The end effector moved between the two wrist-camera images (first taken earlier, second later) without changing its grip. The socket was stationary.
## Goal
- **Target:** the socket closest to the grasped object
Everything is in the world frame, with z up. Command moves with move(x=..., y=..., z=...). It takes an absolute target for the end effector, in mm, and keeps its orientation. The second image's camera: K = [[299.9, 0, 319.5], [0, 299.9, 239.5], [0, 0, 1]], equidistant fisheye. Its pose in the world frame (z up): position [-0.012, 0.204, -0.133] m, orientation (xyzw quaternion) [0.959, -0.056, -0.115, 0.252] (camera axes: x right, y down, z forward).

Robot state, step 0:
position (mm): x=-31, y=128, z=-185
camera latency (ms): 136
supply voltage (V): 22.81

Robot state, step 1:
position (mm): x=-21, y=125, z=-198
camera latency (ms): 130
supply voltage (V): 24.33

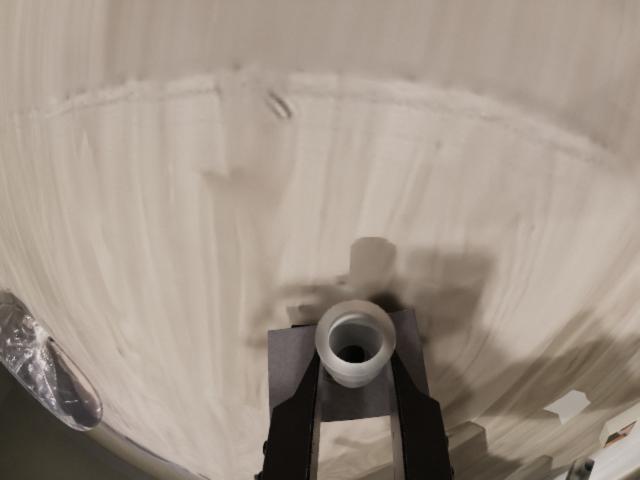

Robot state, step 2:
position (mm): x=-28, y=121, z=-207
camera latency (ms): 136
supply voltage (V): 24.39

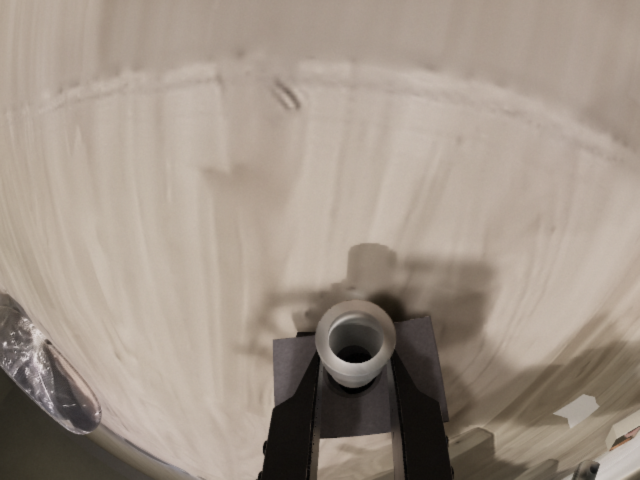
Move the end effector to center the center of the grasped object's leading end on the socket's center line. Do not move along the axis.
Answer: move(x=-31, y=121, z=-207)
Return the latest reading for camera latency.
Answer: 136 ms
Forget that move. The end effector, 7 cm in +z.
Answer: move(x=-28, y=121, z=-137)
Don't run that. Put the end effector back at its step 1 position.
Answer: move(x=-21, y=125, z=-198)
